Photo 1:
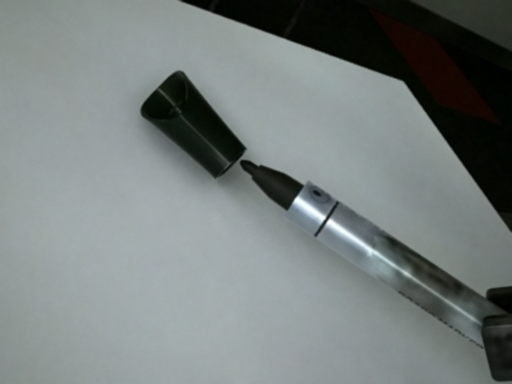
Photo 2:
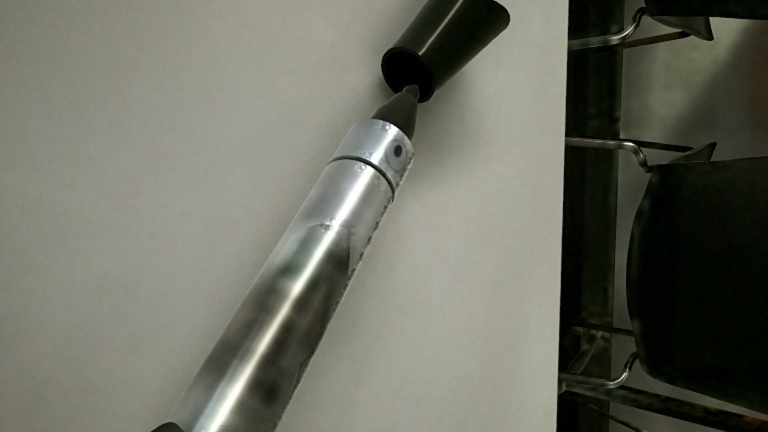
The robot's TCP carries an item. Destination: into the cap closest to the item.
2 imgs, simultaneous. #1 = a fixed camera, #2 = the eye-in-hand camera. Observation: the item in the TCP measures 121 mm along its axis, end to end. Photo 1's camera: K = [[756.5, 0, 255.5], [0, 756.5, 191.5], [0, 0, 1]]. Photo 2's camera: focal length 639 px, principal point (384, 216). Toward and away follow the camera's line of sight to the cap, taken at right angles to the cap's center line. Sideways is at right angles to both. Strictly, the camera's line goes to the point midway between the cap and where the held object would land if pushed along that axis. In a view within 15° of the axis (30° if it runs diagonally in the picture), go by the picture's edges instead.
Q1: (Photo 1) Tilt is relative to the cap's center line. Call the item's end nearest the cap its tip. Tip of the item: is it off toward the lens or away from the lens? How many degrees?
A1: Away from the lens, 3°
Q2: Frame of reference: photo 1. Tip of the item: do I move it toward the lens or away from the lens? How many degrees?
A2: Toward the lens, 3°
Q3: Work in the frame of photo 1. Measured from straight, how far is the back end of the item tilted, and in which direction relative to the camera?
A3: 3°, toward the camera
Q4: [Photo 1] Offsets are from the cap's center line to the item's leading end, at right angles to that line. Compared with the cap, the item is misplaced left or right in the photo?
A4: Right
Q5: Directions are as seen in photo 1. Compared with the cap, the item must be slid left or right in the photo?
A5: Left
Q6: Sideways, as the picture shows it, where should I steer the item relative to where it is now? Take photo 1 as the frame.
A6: Further left
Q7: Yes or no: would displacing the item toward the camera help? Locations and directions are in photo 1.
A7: Yes
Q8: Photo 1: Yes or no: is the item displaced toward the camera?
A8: No
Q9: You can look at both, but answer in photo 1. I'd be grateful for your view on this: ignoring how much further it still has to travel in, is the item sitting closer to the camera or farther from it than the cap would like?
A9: farther
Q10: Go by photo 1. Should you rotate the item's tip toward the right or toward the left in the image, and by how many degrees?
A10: Toward the right, 12°
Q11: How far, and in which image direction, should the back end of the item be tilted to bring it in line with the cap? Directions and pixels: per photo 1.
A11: 12° to the left
